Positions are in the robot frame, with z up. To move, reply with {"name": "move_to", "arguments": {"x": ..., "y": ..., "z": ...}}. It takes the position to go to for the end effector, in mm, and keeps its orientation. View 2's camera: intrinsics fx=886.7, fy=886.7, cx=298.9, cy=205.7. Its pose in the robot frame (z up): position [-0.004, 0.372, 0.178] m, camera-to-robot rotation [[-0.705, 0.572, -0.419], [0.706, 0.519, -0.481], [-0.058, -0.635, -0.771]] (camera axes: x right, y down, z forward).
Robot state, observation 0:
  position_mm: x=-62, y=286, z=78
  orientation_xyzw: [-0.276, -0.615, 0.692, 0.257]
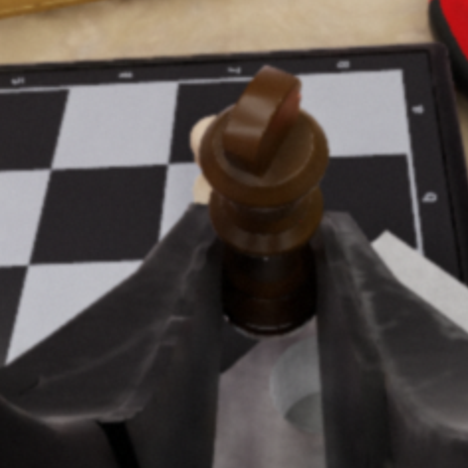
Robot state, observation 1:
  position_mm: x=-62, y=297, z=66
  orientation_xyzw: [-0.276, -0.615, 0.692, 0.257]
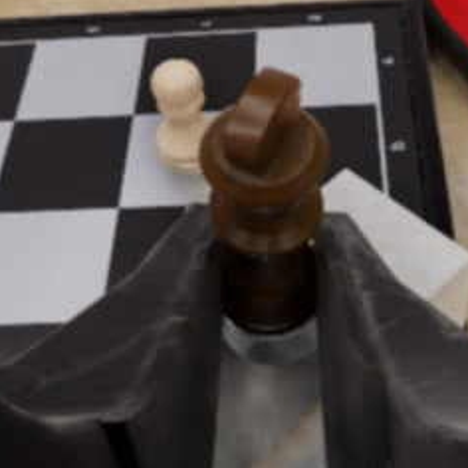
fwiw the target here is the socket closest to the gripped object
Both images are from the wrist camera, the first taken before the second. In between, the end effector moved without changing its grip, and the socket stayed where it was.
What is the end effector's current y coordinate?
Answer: 297 mm

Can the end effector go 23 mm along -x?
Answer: {"name": "move_to", "arguments": {"x": -85, "y": 297, "z": 66}}

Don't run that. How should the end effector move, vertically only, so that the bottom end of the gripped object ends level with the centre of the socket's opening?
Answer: {"name": "move_to", "arguments": {"x": -62, "y": 297, "z": 61}}
